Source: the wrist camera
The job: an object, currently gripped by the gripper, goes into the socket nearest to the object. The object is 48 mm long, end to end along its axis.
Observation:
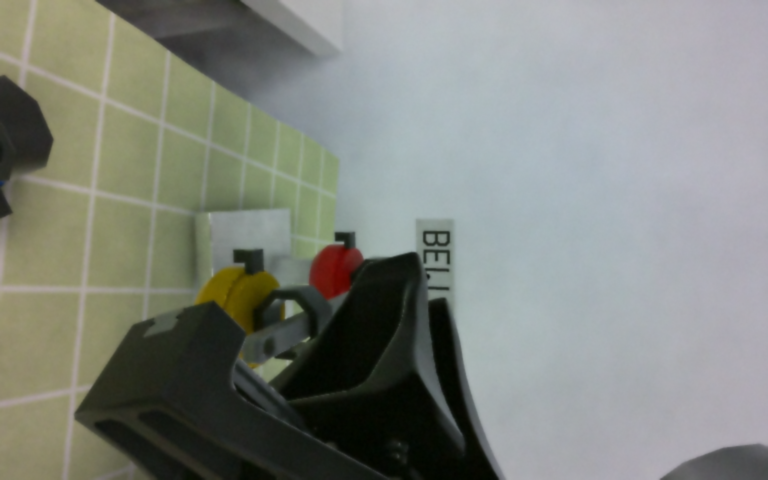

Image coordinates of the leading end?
[297, 354]
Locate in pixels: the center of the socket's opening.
[269, 346]
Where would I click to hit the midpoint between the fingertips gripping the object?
[410, 284]
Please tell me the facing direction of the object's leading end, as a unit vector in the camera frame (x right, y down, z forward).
[-0.88, 0.44, 0.20]
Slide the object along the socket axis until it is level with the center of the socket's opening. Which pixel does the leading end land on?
[273, 351]
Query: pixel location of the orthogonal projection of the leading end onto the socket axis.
[293, 349]
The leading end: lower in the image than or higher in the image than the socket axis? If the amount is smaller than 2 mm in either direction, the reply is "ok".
ok
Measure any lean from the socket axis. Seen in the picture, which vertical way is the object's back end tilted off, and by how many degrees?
Up, 28°
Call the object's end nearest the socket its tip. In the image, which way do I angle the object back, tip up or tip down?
Tip up
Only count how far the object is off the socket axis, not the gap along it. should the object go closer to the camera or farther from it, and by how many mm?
closer to the camera, 3 mm
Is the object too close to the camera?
No.
